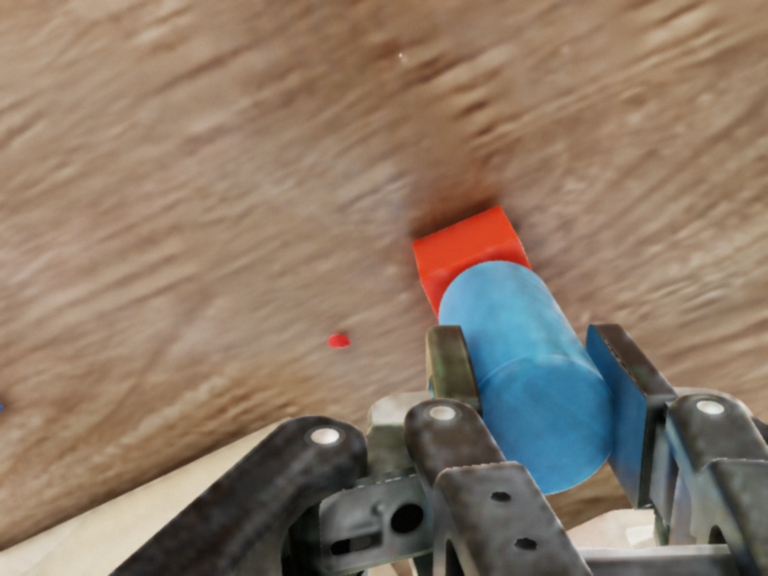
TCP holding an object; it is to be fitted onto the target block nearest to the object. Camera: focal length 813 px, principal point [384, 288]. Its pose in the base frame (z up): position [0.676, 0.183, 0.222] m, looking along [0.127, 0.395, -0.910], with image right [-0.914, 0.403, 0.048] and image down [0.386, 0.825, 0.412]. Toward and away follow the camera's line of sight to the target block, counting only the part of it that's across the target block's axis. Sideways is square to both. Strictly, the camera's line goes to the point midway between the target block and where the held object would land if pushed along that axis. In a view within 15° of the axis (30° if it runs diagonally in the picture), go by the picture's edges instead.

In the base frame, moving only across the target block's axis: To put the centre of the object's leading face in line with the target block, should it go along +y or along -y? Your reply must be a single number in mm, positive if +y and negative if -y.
15.0
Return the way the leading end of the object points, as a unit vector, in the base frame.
[0.00, 0.09, -1.00]
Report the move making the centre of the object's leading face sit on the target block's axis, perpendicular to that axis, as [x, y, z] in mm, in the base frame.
[0.9, 15.0, 0.0]
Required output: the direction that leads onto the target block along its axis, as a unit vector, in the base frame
[0.00, 0.00, -1.00]
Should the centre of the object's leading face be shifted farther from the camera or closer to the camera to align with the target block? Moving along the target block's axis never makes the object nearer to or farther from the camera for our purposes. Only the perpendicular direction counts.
farther
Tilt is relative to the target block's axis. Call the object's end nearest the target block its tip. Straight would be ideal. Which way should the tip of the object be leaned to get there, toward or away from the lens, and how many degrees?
Toward the lens, 5°
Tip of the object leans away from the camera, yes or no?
Yes
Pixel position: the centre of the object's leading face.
[495, 314]
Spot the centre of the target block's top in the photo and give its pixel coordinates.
[508, 350]
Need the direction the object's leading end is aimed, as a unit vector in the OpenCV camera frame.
[-0.01, -0.33, 0.94]
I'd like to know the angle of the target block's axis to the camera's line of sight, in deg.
31
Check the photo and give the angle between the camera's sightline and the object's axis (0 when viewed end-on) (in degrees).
23
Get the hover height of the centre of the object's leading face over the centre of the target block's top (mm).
6.2
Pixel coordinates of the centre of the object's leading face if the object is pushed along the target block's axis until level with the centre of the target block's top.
[491, 303]
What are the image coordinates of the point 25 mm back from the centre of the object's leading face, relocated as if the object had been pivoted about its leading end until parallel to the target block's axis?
[514, 362]
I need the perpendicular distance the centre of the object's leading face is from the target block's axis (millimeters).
15.0
